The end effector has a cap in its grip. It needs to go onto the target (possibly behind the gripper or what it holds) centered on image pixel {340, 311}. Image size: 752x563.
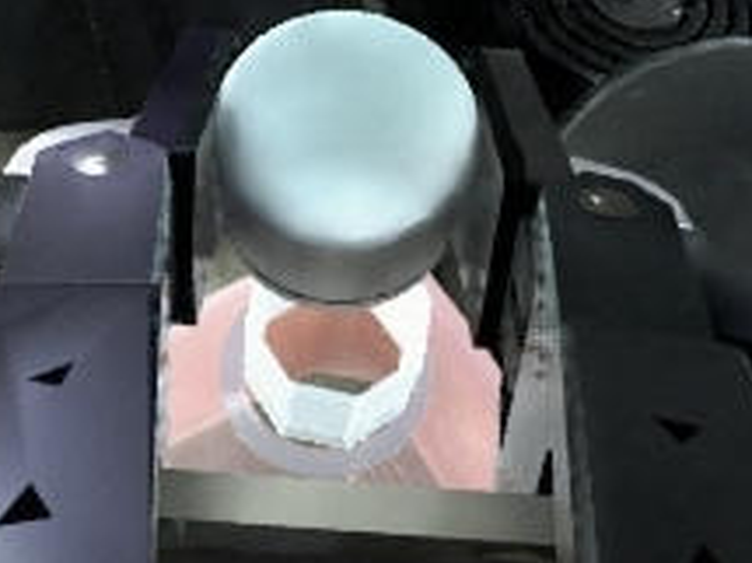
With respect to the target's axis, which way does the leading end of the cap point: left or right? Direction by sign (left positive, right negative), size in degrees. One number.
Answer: 0
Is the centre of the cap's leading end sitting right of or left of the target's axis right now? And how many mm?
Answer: left, 2.9 mm
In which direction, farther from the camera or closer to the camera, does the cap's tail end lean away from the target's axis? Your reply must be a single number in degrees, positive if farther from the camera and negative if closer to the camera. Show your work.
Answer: If it were straight, the cap would be seen about 31° from end-on
It's seen about 21° from end-on
Its tail end leans 31 - 21 = 10° closer to the camera, so its leading end points farther from the camera
Answer: -10
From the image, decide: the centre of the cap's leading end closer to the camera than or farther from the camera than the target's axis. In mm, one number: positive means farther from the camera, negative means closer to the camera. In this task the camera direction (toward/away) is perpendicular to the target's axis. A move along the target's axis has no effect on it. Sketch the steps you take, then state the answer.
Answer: Leading end at (338, 196), target at (340, 311)
Gap along the axis ≈ 11.9 mm
Pushed straight on, it lands at (332, 238)
Its miss has a component of 70.3 px farther from the camera
Scale that way ≈ 6.41 px/mm
Offset = 70.3 / 6.41 = 11.0 mm
Answer: +11.0
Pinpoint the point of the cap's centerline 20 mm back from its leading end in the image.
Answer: (347, 134)
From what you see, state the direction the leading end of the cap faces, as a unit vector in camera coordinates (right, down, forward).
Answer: [-0.02, 0.42, 0.91]
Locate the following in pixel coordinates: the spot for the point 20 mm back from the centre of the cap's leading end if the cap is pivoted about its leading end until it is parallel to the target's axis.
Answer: (352, 109)
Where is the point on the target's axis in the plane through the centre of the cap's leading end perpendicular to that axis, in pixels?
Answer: (347, 273)
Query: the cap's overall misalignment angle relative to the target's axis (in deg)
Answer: 10 deg
